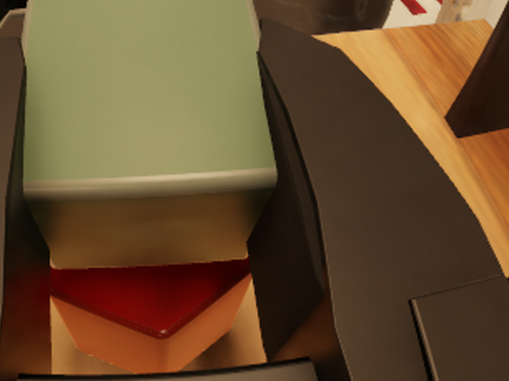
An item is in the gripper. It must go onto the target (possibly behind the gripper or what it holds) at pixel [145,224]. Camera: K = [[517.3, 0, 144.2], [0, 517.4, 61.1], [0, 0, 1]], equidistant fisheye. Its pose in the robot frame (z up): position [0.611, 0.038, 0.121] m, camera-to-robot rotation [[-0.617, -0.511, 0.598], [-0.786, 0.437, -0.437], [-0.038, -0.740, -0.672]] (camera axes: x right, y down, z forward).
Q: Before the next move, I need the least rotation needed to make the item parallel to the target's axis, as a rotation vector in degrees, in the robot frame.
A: [6, 8, 0]
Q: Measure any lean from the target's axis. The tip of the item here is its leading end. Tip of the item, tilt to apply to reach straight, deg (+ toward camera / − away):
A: 9.4°
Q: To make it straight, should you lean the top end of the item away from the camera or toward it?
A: away
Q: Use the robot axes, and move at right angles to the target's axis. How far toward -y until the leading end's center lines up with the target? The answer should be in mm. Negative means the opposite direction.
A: -0.7
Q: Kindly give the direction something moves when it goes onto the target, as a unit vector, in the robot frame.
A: [0.00, 0.00, -1.00]
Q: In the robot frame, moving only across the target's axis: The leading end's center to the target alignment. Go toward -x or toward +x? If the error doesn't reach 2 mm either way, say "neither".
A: neither
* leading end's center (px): (145, 179)
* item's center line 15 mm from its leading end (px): (142, 131)
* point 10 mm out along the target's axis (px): (143, 194)
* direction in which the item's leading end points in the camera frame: [0.03, 0.62, 0.78]
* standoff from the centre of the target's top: 13.6 mm
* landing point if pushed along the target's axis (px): (148, 222)
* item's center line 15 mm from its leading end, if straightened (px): (141, 117)
